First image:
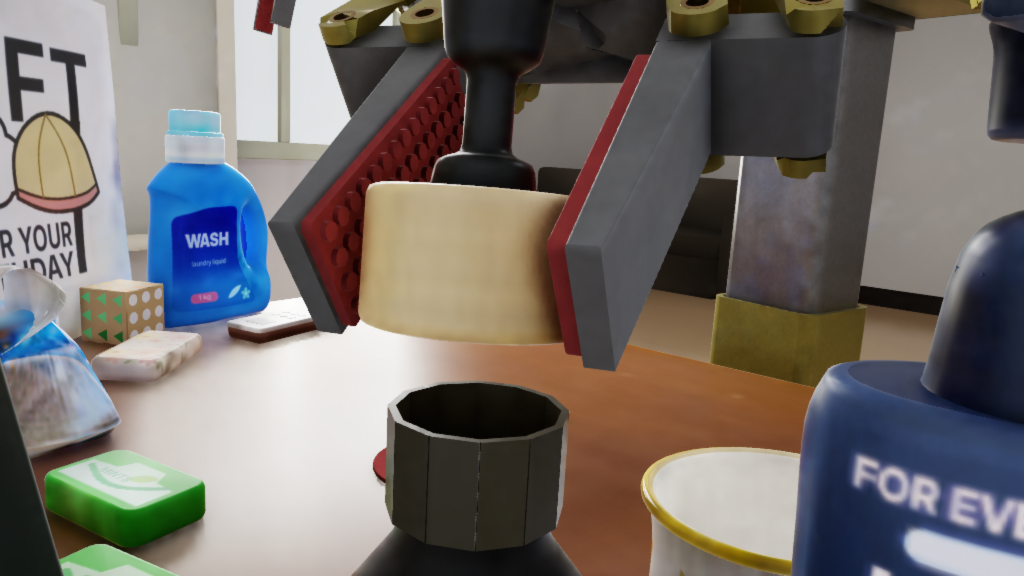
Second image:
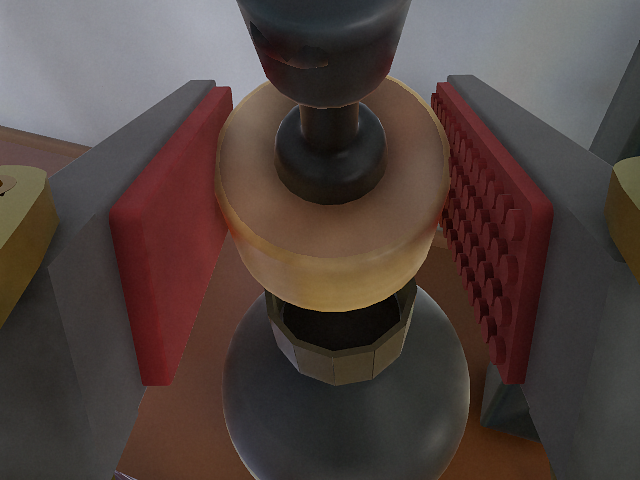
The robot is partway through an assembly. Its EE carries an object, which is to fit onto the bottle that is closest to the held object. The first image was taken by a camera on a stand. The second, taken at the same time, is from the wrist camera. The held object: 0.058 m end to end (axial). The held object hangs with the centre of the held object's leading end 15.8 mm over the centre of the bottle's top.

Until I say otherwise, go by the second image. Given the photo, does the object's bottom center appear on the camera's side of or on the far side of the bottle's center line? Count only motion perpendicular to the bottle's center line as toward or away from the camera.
Far side
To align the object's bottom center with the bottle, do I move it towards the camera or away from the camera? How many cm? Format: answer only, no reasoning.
Towards, 0.6 cm
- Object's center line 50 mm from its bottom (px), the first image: (496, 16)
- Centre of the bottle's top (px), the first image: (479, 408)
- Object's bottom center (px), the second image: (333, 218)
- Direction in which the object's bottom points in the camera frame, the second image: [0.04, 0.41, 0.91]
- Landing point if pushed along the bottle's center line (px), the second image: (335, 258)
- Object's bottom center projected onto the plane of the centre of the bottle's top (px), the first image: (468, 418)
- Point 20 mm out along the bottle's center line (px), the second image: (336, 233)
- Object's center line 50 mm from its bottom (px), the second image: (325, 15)
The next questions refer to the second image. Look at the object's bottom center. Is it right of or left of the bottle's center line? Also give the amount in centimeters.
0.0 cm
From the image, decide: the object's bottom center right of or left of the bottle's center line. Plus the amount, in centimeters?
0.0 cm
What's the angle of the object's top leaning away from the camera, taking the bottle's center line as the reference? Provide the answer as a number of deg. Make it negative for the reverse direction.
-6
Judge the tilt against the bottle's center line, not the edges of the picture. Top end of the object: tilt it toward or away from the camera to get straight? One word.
away
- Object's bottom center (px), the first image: (473, 327)
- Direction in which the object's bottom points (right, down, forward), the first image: [-0.08, 0.99, 0.08]
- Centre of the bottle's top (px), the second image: (338, 283)
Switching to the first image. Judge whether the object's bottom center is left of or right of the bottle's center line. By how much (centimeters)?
Left, 0.2 cm
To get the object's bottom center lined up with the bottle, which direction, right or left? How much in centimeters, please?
Right, 0.2 cm
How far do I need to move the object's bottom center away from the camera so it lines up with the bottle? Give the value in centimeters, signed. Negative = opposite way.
0.6
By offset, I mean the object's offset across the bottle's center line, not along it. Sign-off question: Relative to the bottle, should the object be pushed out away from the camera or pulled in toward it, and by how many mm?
Out away from the camera, 6 mm
